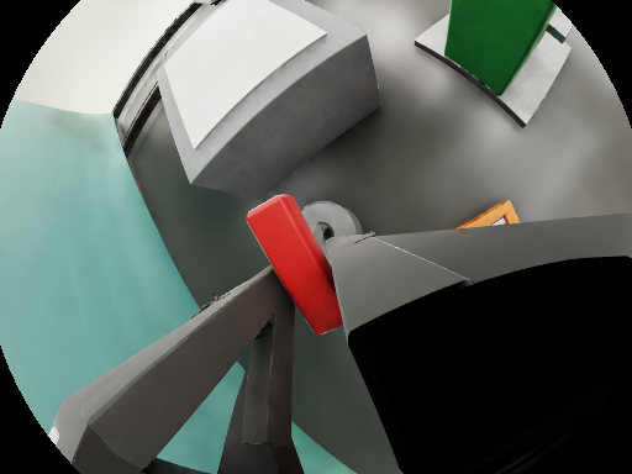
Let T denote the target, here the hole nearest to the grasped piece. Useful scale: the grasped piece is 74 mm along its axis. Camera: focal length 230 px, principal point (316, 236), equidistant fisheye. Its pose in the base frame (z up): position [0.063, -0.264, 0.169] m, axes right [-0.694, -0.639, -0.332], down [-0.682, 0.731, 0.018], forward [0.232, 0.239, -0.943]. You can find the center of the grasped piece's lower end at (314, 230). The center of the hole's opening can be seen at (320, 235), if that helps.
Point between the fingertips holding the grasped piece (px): (307, 258)
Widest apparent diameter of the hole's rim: 26 px
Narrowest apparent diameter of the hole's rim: 25 px
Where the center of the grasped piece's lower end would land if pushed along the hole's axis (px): (318, 230)
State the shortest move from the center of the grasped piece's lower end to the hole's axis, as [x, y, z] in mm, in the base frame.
[-3.3, 1.1, 0.0]
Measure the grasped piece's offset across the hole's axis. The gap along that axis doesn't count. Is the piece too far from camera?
Yes
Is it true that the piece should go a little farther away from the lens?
No
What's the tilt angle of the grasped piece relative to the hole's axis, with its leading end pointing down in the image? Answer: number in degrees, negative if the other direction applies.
-10
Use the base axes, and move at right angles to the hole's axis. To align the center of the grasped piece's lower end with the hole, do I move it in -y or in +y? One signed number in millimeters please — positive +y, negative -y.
1.1
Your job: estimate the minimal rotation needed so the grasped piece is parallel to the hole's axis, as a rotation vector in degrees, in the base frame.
[-3, 19, 0]
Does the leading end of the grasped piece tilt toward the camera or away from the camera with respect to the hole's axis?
Away
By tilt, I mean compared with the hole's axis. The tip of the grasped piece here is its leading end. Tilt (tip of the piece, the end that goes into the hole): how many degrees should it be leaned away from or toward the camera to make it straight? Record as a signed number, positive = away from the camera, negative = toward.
-16°
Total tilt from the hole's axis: 19°
